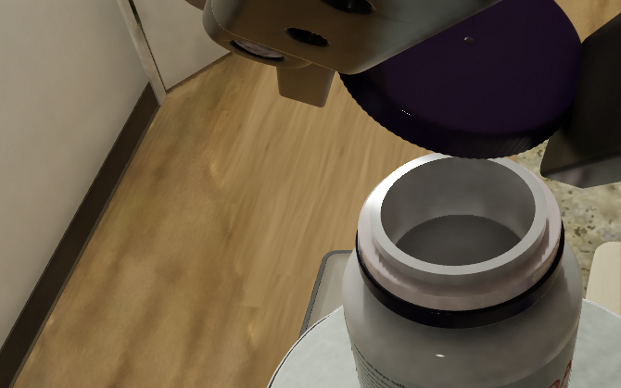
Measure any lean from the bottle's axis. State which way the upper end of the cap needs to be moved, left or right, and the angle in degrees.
Left, 21 degrees

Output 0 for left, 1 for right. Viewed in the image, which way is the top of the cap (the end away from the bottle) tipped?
1

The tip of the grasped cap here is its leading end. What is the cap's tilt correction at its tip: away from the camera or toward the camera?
The tip needs 8° toward the camera.

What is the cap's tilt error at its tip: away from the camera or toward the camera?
The tip is off by 8° away from the camera.
